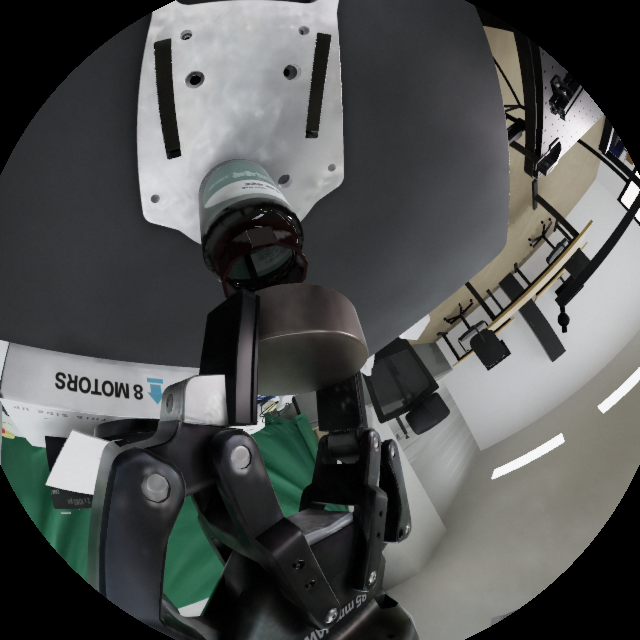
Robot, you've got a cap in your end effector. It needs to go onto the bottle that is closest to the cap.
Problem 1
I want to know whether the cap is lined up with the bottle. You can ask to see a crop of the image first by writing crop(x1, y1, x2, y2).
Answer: crop(140, 100, 450, 410)
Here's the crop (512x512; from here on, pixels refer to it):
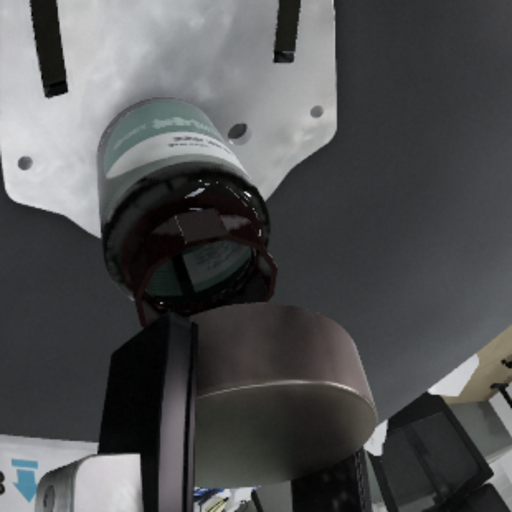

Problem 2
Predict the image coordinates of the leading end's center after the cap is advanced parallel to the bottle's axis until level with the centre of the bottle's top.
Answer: (202, 270)

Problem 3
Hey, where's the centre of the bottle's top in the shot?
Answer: (208, 296)

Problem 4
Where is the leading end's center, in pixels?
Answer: (247, 381)

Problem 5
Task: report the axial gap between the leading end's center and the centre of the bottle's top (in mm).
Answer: 41 mm

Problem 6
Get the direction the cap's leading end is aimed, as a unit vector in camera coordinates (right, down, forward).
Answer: [-0.18, -0.81, 0.56]

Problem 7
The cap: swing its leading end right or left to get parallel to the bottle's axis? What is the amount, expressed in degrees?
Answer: Left, 13°

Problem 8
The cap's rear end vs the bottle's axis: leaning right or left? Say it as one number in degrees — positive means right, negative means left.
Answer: -13

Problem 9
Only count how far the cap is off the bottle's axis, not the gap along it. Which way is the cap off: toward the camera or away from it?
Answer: Toward the camera, 12 mm.

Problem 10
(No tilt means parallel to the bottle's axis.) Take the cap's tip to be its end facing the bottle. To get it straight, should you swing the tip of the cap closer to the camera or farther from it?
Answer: closer

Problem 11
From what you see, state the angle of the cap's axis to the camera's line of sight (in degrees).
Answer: 58°
